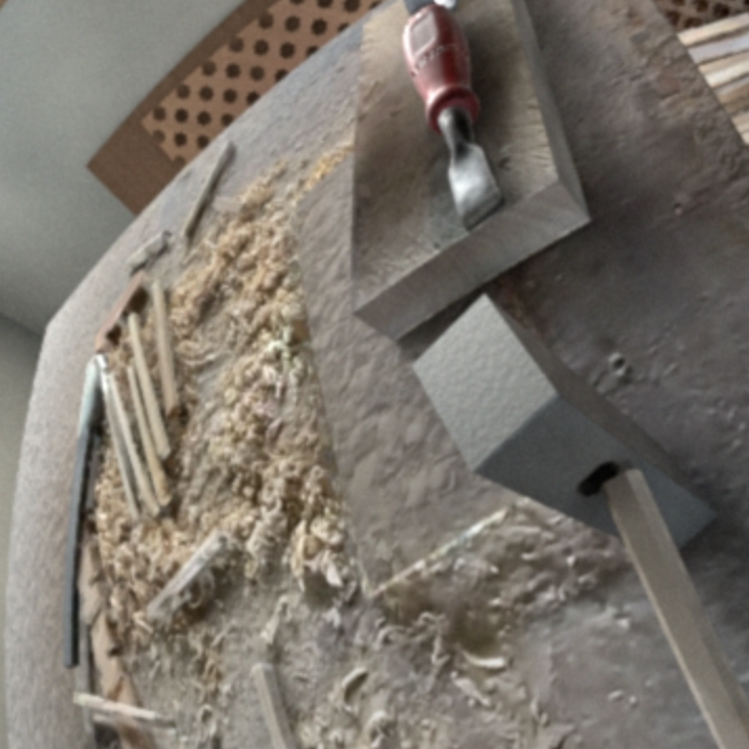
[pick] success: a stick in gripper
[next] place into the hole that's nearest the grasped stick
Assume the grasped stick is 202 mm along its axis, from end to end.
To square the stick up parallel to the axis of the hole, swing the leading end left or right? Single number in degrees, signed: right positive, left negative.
-13
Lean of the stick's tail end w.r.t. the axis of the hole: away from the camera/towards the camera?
Away
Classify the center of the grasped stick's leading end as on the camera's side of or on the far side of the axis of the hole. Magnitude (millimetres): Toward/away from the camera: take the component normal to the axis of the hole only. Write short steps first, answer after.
Leading end at (620, 479), hole at (598, 479)
Gap along the axis ≈ 2.7 mm
Pushed straight in, it lands at (614, 472)
Its miss has a component of 3.9 px away from the camera
Scale that way ≈ 1.89 px/mm
Offset = 3.9 / 1.89 = 2.1 mm
=> 2.1 mm to the far side
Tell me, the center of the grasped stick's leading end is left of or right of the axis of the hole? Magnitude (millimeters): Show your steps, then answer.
Leading end at (620, 479), hole at (598, 479)
Gap along the axis ≈ 2.7 mm
Pushed straight in, it lands at (614, 472)
Its miss has a component of 17.1 px right
Scale that way ≈ 3.93 px/mm
Offset = 17.1 / 3.93 = 4.4 mm
=> 4.4 mm right
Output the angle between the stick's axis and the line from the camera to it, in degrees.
75
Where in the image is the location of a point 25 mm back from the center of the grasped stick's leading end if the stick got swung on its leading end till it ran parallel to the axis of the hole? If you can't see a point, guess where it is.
(677, 552)
